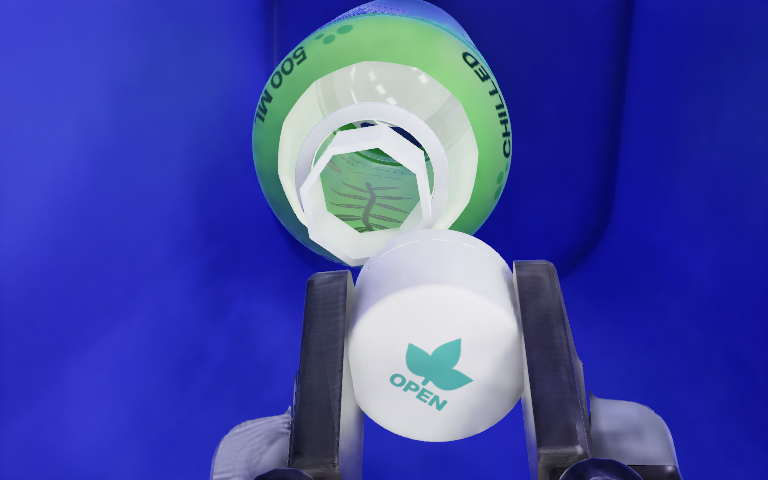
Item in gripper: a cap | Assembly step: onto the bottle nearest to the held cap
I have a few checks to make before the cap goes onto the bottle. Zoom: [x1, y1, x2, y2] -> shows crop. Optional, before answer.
[190, 60, 610, 480]
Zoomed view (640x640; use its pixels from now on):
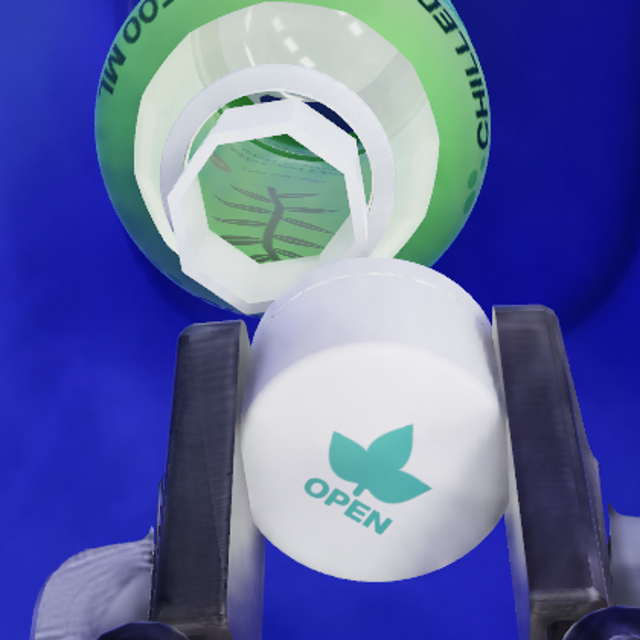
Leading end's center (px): [373, 371]
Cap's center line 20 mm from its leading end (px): [374, 466]

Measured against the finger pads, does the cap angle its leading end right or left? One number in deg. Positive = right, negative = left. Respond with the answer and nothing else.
0
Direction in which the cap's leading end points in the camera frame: [0.06, -0.43, 0.90]

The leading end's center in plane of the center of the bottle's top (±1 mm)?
No

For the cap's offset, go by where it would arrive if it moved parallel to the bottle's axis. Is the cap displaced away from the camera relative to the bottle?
Yes

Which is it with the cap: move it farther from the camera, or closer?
Move it closer to the camera, 14.7 mm.
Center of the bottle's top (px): [266, 220]

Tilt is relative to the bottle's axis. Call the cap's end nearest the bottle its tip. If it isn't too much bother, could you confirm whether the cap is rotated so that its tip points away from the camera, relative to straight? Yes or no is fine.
No

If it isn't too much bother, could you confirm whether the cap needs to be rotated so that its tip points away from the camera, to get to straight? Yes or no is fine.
Yes
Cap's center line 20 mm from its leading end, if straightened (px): [375, 444]
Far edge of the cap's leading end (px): [360, 475]
